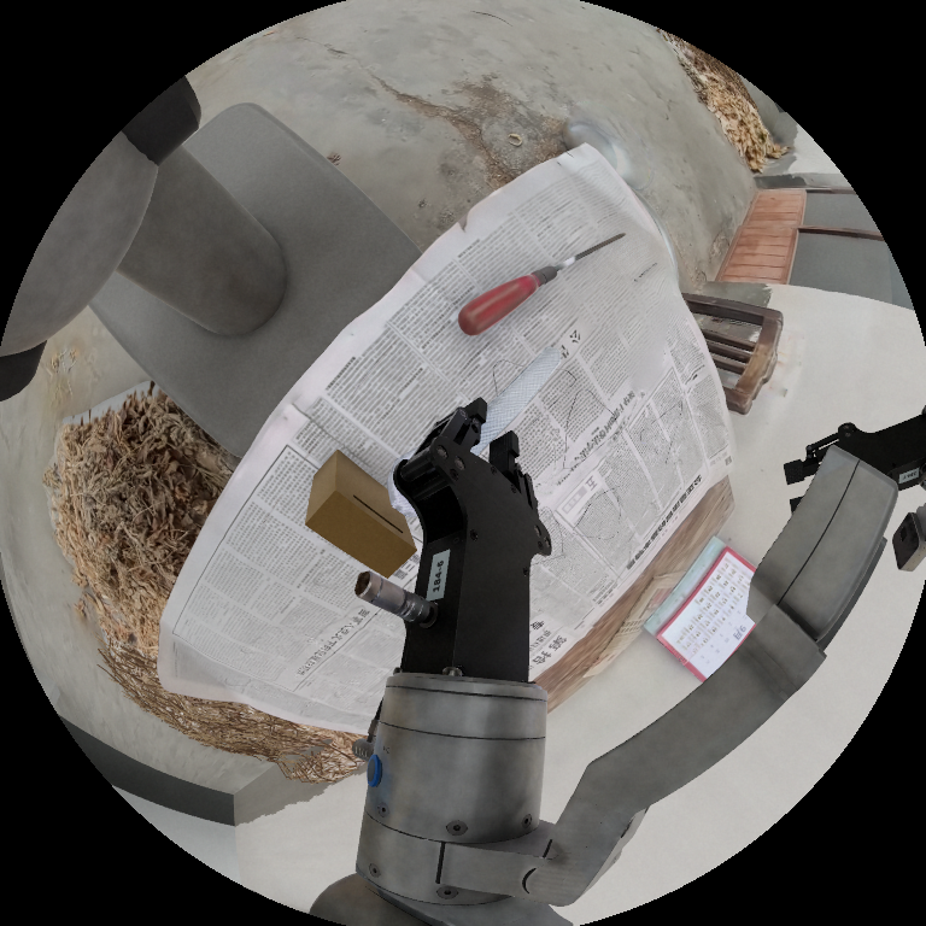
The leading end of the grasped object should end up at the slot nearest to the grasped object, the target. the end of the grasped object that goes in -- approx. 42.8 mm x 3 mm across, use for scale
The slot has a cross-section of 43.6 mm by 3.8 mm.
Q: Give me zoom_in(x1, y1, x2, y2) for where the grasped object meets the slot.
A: zoom_in(300, 290, 580, 570)
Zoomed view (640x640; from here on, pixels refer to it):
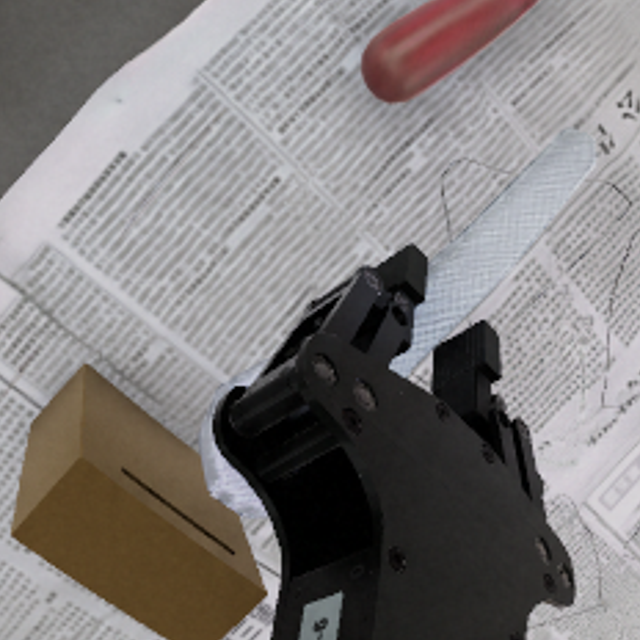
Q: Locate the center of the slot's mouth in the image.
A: (180, 513)
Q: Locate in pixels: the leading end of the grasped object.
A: (225, 505)
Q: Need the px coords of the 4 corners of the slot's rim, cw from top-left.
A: (121, 465), (234, 550), (236, 557), (121, 472)
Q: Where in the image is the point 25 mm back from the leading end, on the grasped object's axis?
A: (285, 446)
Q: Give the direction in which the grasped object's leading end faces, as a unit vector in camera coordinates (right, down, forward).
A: [-0.71, 0.70, 0.12]
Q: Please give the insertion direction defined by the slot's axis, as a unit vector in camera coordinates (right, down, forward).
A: [-0.71, 0.71, 0.02]
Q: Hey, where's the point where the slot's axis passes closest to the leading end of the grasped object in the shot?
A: (202, 491)
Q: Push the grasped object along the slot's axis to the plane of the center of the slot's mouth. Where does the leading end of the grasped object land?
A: (204, 527)
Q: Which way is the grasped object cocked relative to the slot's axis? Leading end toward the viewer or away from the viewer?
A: Away
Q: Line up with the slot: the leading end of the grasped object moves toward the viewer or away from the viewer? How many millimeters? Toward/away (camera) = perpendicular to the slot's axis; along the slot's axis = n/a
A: Can't tell exactly from this view: probably between 17 mm toward and 5 mm toward. I'd look again from closer, or from another side.
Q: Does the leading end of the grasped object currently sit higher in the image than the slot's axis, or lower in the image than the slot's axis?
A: Lower
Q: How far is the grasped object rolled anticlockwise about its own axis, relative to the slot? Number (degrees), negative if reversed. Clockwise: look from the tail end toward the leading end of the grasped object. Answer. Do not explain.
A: -0.6
